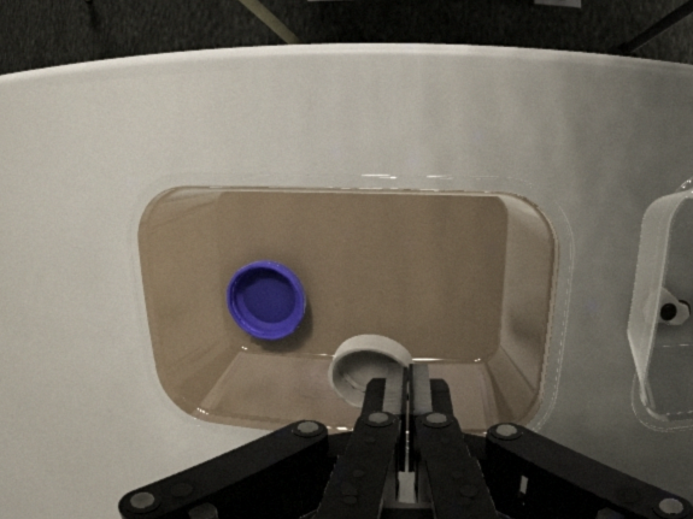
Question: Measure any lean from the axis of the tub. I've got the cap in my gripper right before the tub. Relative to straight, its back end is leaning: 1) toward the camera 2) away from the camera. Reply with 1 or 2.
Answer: 2

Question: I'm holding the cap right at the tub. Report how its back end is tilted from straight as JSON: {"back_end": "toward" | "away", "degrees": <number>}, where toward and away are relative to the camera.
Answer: {"back_end": "away", "degrees": 12}

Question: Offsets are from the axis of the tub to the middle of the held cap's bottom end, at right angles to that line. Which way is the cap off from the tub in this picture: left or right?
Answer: right

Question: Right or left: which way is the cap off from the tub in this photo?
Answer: It's off to the right.

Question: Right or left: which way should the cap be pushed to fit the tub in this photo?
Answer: It should be pushed to the left.

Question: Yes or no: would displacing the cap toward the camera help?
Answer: Yes

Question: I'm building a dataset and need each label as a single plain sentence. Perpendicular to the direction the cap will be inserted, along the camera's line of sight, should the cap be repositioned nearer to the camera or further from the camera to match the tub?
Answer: It should be repositioned nearer to the camera.

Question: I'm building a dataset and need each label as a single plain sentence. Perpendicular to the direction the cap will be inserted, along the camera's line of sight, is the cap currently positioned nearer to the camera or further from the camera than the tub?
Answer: It is positioned further from the camera.
